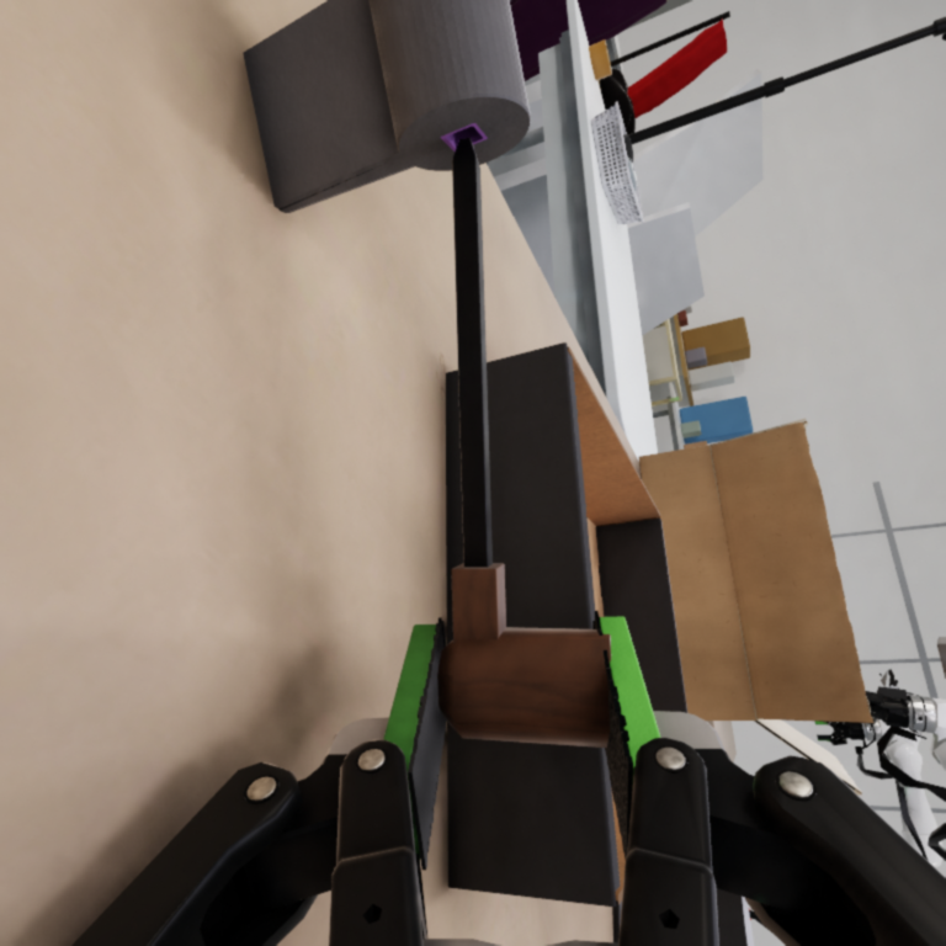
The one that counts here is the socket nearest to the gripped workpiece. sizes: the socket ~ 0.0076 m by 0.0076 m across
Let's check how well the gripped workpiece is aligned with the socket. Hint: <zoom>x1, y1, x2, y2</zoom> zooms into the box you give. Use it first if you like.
<zoom>420, 110, 580, 270</zoom>
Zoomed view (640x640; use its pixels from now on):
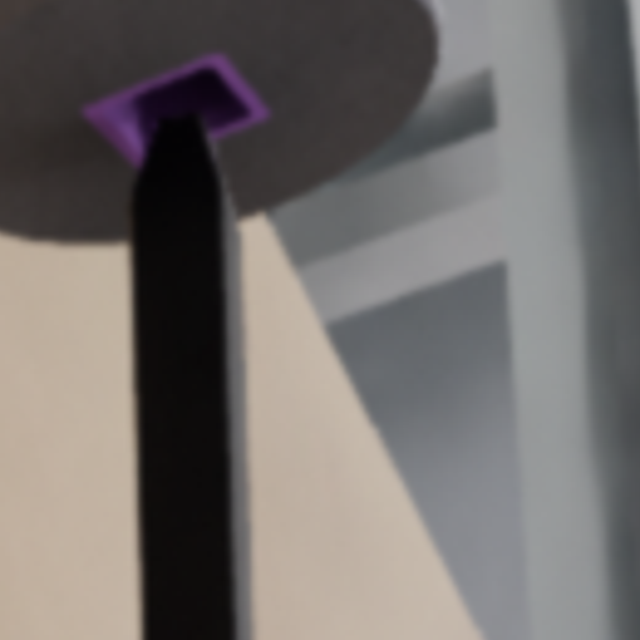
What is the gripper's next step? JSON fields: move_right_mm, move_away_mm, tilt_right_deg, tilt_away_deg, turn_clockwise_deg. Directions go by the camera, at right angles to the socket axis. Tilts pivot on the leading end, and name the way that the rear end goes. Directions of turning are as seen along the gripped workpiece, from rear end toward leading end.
{"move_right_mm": -0.2, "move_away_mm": -0.3, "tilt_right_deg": 9, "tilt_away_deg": 5, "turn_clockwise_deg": -9}
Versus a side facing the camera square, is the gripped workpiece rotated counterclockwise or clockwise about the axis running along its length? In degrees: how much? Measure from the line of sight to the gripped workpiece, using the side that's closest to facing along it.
counterclockwise, 13 deg
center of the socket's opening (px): (177, 113)
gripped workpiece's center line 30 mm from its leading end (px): (196, 597)
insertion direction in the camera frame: [-0.19, -0.98, -0.04]
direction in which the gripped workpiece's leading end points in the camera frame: [-0.03, -1.00, 0.03]
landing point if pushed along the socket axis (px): (180, 114)
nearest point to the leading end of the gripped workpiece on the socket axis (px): (179, 122)
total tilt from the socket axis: 10 deg
